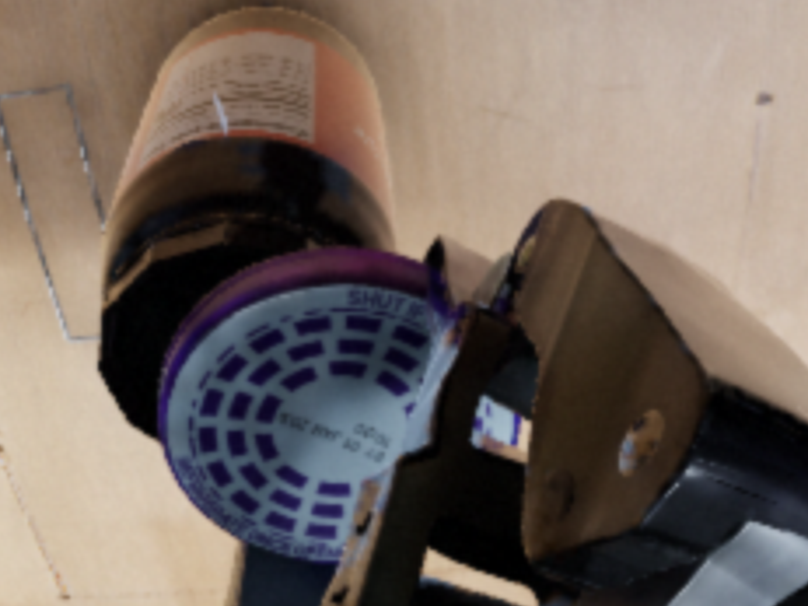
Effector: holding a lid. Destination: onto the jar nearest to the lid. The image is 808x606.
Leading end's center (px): (339, 406)
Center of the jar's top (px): (239, 367)
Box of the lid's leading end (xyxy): [159, 245, 517, 536]
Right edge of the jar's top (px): (386, 373)
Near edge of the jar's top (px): (240, 242)
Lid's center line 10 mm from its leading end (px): (340, 439)
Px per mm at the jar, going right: 4.9
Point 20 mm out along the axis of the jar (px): (233, 434)
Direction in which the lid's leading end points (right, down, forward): [-0.04, -0.44, 0.90]
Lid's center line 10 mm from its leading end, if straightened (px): (340, 443)
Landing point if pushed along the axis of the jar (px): (337, 344)
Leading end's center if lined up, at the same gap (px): (233, 429)
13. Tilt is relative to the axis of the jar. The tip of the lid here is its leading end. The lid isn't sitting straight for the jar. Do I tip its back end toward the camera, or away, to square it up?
Away
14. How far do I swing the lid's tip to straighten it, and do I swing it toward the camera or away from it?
6°, toward the camera
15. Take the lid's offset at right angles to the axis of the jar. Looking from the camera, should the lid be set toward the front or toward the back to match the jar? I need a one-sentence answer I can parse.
It should be set toward the back.
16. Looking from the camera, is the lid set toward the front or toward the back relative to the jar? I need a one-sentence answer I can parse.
It is set toward the front.
